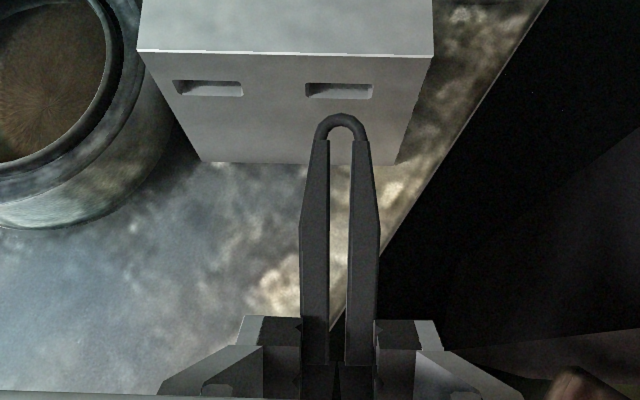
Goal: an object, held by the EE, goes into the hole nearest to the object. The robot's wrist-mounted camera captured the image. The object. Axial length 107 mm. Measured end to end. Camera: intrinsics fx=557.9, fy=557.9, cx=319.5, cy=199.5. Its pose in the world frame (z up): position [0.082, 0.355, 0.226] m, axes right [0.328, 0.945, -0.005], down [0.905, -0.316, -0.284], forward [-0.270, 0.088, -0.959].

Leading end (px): (341, 113)
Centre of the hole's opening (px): (338, 91)
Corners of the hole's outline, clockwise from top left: (304, 82), (374, 83), (371, 99), (305, 98)
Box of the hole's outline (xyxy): [304, 82, 374, 99]
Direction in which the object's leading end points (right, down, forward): [0.03, -0.96, 0.28]
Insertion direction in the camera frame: [0.03, -0.96, 0.28]
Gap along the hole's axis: 12.9 mm
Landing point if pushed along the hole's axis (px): (341, 73)
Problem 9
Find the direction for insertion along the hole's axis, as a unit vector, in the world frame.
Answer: [-0.94, 0.35, 0.00]
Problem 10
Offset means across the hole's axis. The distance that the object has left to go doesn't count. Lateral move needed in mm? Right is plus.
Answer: -0.8 mm
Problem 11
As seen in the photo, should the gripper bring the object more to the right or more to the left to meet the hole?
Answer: It should bring it more to the left.
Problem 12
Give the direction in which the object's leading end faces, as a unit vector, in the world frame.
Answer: [-0.94, 0.35, 0.00]
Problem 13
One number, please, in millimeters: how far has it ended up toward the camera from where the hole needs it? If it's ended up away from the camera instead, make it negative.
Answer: +11.4 mm
